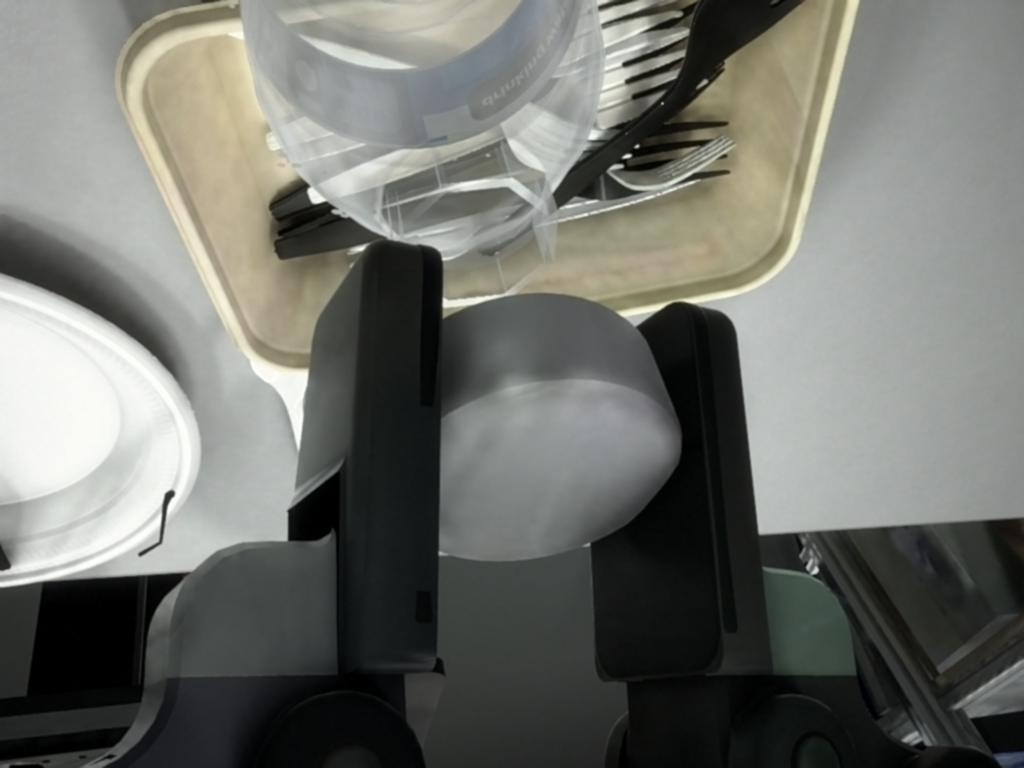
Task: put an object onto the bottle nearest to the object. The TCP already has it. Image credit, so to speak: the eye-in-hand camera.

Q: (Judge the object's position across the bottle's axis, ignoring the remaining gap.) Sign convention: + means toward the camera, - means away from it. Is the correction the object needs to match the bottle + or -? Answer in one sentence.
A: The correction is -.
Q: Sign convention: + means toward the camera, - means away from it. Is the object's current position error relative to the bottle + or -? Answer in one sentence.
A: The error is +.
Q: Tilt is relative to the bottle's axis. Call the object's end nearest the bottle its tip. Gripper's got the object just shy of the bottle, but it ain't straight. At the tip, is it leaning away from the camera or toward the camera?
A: Away
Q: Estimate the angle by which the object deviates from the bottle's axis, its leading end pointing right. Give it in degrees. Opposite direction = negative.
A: 0.2
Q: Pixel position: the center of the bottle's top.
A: (476, 247)
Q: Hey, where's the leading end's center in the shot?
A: (516, 392)
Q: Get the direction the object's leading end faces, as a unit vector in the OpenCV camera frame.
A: [-0.18, -0.73, 0.66]
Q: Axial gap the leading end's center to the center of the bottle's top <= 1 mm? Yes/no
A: No
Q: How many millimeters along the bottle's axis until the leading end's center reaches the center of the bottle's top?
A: 33.9 mm
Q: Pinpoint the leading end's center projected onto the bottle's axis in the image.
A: (525, 444)
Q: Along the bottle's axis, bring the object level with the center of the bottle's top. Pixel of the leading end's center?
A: (465, 191)
